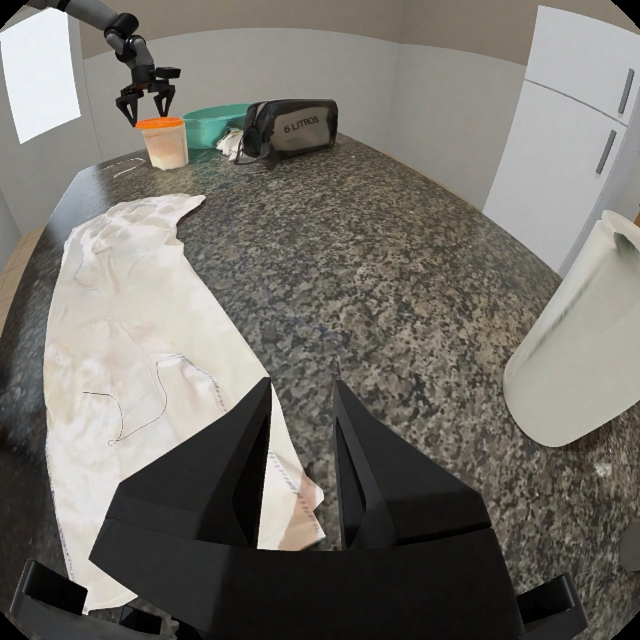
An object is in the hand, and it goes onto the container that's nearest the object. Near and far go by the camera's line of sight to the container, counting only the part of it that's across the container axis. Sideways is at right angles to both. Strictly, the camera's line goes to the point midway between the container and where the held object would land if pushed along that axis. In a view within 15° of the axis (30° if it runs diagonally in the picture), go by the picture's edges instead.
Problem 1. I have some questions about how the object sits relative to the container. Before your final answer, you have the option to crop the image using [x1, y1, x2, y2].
[100, 90, 200, 190]
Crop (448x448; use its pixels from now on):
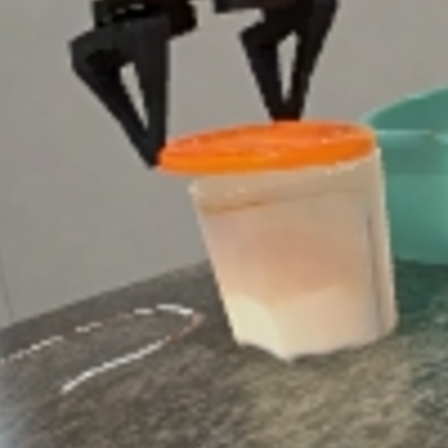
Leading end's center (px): (265, 155)
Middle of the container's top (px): (283, 167)
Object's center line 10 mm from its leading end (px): (265, 136)
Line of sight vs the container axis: 81 degrees
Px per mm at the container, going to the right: 1.9
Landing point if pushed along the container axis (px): (268, 174)
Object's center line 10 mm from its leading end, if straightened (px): (262, 137)

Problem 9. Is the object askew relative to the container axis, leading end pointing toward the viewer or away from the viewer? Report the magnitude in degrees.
Toward, 1 degree

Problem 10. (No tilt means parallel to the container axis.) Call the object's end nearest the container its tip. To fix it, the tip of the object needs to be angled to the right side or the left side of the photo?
It needs to be angled to the right side.

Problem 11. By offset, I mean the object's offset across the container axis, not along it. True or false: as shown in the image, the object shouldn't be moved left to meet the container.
True

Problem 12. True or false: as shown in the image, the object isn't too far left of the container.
False
